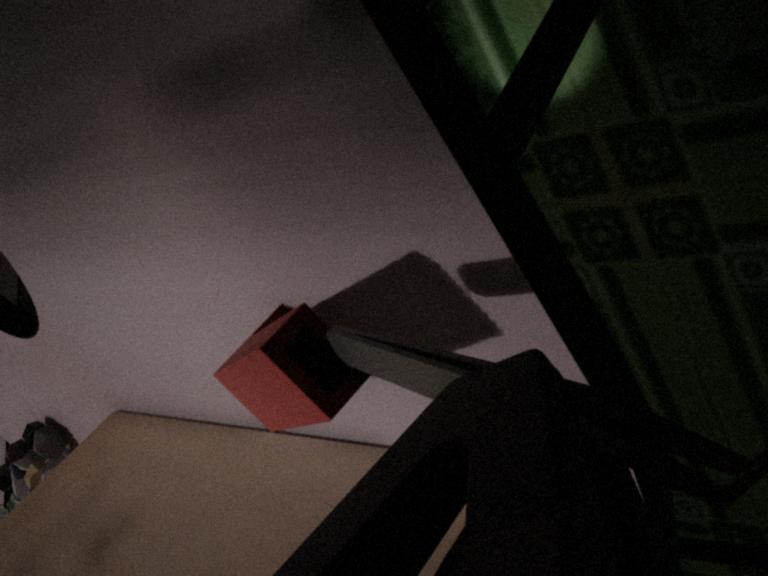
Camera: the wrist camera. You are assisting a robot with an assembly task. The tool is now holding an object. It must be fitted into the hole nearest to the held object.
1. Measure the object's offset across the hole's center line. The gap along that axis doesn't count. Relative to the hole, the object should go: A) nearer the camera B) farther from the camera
A

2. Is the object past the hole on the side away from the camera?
Yes

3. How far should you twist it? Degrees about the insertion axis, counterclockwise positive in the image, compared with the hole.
+9.4

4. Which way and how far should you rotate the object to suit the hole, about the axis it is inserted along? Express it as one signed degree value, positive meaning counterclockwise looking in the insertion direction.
+9.4°

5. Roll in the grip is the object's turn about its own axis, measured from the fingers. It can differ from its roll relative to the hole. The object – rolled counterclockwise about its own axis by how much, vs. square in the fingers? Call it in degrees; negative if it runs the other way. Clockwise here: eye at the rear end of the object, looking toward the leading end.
-10.5

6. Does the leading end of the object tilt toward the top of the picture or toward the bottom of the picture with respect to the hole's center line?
up

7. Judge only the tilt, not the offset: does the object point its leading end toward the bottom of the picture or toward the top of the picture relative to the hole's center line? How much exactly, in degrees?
up, 16.0°

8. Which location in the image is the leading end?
(336, 343)

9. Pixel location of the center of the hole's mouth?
(318, 361)

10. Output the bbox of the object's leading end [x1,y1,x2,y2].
[323, 325, 349, 360]

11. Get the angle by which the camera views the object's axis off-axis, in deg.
24.2°

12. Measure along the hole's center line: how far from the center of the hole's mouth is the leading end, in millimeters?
3.3 mm

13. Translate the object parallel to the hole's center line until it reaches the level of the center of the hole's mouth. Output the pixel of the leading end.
(330, 345)

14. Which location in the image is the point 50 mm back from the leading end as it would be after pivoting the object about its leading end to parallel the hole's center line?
(451, 292)
